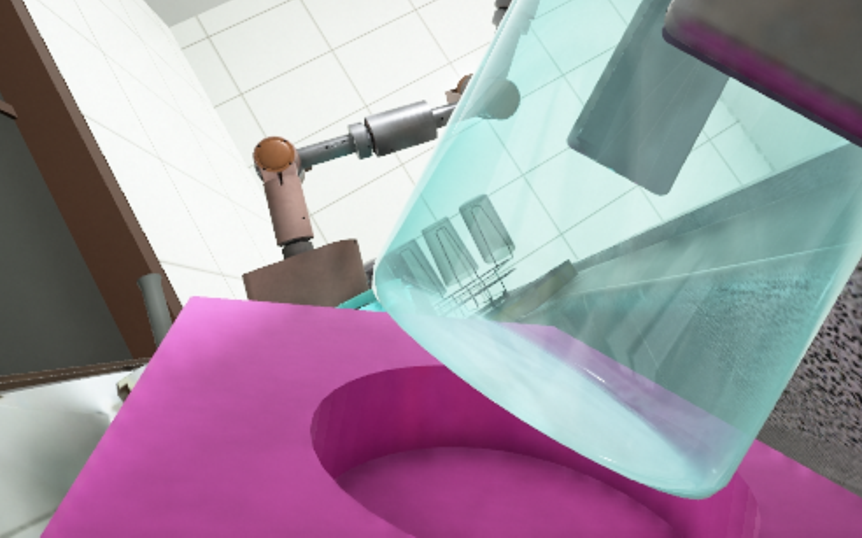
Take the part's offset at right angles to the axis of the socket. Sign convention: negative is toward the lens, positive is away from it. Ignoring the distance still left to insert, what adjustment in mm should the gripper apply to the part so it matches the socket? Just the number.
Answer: 3.1

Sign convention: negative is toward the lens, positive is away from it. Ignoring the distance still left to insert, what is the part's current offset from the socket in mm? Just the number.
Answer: -3.1

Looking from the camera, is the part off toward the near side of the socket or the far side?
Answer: Near side

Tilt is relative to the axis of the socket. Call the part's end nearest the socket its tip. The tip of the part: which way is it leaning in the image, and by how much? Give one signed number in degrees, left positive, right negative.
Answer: 19°

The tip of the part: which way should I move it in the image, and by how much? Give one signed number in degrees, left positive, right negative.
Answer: -19°

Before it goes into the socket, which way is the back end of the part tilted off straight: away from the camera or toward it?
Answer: The back end is tilted 5° away from the camera.

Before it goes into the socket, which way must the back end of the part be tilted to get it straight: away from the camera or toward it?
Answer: The back end must be tilted 5° toward the camera.

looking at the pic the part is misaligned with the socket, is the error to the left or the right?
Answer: to the left
